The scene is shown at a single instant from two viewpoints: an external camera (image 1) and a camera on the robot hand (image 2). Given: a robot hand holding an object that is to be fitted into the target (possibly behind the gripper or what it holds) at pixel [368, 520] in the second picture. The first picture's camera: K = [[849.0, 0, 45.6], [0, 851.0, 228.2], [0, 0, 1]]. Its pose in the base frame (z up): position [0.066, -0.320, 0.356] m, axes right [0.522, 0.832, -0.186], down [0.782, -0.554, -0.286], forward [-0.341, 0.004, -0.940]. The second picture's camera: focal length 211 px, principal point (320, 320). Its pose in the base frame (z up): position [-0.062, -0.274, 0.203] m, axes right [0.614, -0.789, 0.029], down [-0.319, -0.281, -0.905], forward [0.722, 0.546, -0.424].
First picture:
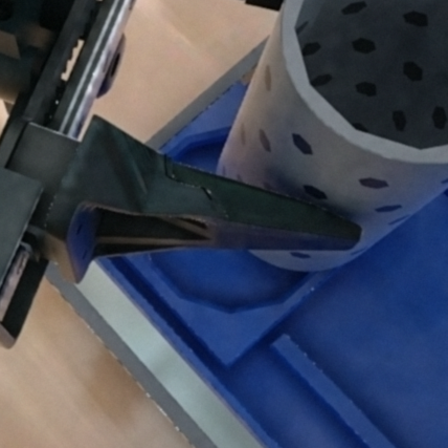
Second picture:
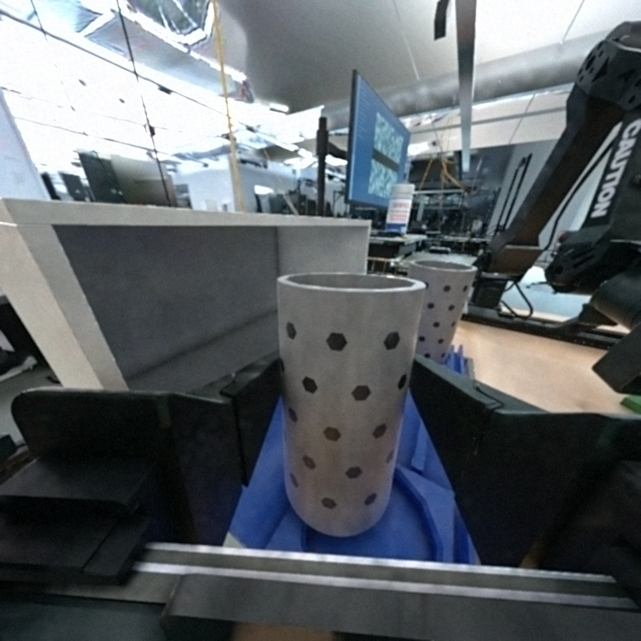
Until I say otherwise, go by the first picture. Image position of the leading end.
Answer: (302, 186)
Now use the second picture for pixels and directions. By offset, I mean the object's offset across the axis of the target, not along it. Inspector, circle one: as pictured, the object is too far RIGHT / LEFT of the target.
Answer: Left
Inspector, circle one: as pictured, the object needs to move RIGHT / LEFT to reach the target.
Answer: Right
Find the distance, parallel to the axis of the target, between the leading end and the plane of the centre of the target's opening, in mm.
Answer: 6 mm
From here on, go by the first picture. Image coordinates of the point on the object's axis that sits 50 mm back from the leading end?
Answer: (343, 133)
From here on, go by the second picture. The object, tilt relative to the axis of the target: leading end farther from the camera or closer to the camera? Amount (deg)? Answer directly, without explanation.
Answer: Closer, 7°
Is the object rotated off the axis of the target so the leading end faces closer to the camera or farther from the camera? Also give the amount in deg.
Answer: Closer, 7°
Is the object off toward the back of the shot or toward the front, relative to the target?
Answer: Toward the back
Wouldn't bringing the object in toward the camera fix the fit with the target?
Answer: Yes
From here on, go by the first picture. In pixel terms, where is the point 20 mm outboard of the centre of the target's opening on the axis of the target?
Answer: (234, 197)
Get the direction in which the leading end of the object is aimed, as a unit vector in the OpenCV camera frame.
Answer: [0.06, 0.25, 0.97]
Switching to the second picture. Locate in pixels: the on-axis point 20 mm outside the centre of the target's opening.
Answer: (373, 498)
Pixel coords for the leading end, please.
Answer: (336, 471)
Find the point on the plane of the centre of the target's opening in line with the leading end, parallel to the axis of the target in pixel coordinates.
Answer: (336, 477)
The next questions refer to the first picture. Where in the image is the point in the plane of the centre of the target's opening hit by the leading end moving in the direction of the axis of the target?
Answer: (300, 192)
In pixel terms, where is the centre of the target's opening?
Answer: (232, 216)
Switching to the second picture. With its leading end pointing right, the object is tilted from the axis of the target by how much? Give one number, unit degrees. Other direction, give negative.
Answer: 3
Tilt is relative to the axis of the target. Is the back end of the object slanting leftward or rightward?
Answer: It slants leftward.
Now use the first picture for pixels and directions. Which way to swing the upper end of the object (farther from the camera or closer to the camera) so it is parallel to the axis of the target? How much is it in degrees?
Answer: 0°
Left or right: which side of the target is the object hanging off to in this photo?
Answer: right
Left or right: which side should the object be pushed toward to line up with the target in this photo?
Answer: left
